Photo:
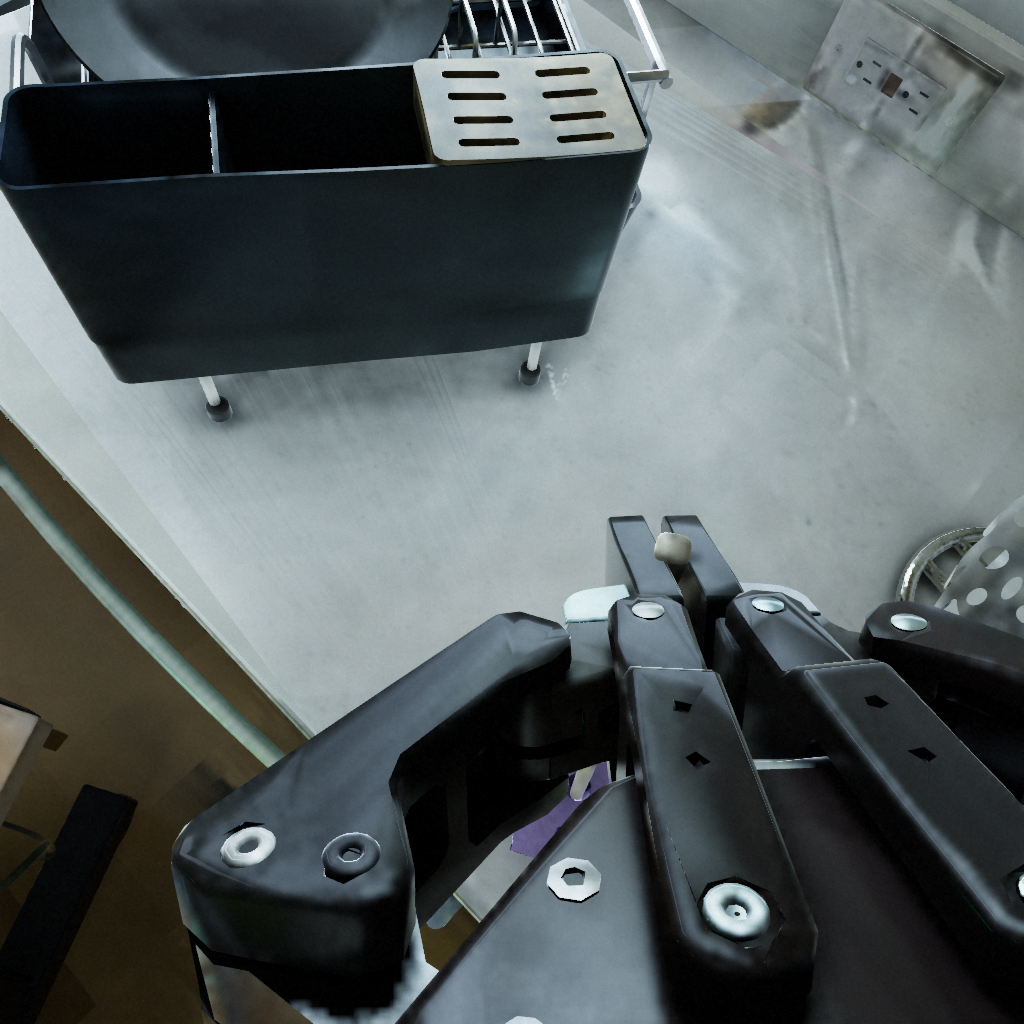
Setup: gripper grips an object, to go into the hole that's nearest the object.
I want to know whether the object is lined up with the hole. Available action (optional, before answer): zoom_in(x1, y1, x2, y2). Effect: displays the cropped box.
zoom_in(530, 750, 630, 850)
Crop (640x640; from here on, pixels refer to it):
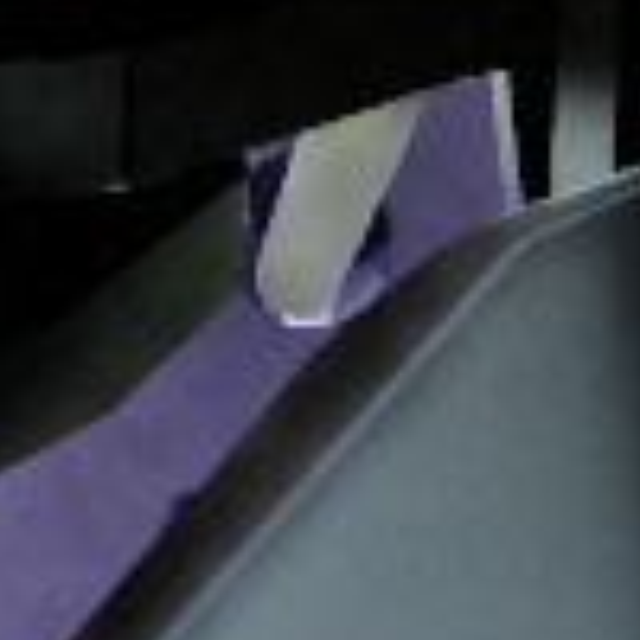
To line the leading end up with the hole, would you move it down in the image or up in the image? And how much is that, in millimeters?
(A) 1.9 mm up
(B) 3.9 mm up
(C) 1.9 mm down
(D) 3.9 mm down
A
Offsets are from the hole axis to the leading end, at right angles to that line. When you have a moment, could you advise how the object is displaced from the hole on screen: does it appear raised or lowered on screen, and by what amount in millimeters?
Lowered, 1.9 mm
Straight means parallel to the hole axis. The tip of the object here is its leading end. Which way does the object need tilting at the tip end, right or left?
Right
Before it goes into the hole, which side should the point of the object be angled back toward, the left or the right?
It should be angled back toward the right.
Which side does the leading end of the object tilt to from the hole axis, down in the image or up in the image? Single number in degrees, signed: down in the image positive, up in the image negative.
+19
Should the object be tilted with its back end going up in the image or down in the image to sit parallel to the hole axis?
Down
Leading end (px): (295, 280)
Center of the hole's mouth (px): (308, 238)
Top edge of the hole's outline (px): (306, 149)
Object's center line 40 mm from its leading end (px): (349, 145)
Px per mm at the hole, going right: 15.3
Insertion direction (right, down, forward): [0.13, 0.19, 0.97]
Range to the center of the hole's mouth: 35.7 cm
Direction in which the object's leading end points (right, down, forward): [-0.01, 0.50, 0.87]
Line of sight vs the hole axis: 8°
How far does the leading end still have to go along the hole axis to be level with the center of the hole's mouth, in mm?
Unclear from nearly end-on: probably 0 to 20 mm. A side view would settle it.
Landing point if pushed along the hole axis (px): (299, 268)
